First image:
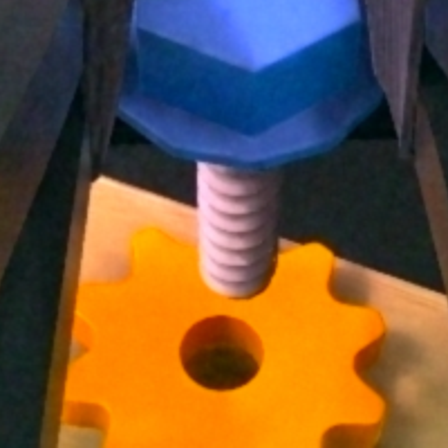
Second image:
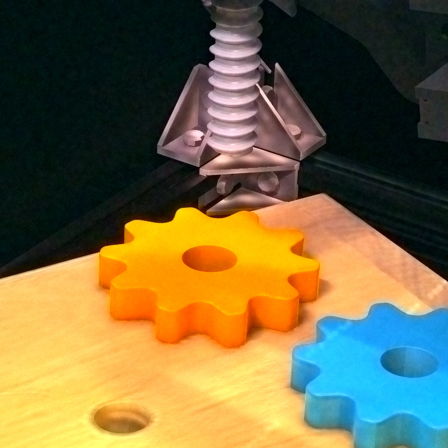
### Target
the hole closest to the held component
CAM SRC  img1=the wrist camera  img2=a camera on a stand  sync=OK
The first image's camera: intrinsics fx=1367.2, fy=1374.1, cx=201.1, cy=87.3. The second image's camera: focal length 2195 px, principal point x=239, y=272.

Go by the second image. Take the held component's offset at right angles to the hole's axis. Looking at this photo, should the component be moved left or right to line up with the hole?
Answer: It should be moved left.
